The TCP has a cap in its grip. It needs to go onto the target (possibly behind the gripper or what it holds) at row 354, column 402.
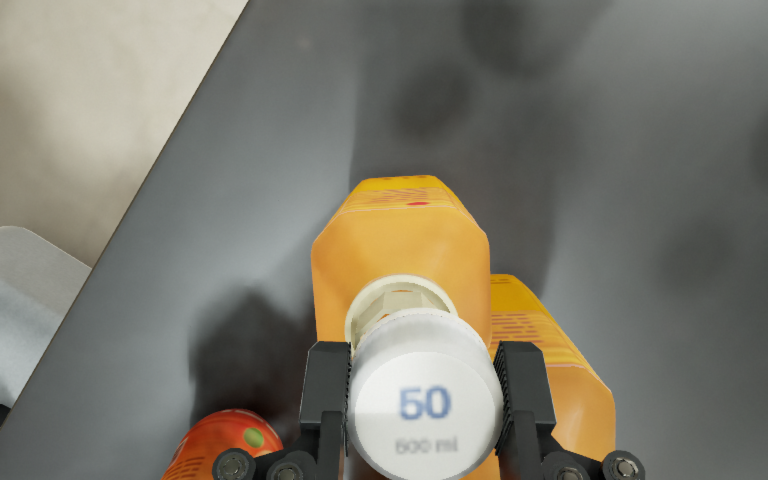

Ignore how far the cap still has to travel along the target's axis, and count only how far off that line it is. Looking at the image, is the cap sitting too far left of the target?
No
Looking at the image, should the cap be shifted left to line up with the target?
Yes
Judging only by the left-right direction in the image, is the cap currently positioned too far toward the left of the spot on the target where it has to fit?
No
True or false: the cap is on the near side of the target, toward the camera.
True
